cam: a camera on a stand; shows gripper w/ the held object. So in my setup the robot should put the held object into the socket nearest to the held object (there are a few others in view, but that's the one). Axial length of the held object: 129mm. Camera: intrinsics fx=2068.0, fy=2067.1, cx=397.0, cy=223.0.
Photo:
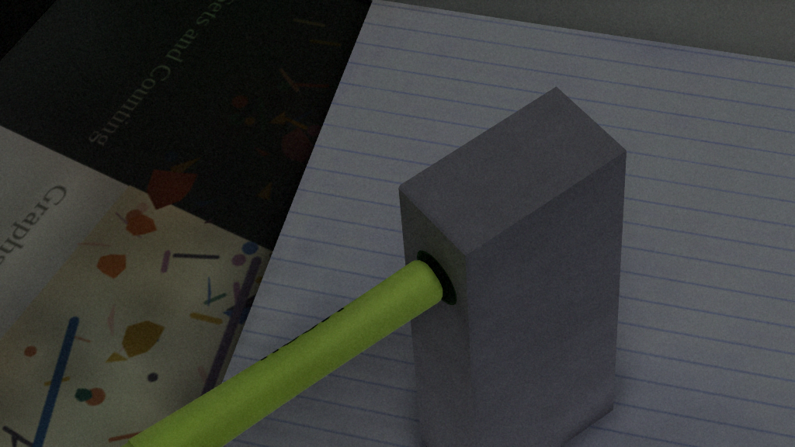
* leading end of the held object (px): (433, 276)
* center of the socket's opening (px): (436, 277)
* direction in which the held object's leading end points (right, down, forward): [0.83, -0.53, 0.19]
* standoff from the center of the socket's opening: 2.4 mm
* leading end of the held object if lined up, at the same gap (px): (428, 283)
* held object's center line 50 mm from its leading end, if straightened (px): (250, 396)
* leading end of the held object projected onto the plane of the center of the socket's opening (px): (442, 271)
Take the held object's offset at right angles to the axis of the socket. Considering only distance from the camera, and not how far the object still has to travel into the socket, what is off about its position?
It is too close to the camera
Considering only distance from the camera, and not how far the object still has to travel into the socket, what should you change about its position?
Move it farther from the camera
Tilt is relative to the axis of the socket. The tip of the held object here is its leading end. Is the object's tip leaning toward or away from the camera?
It's leaning toward the camera.
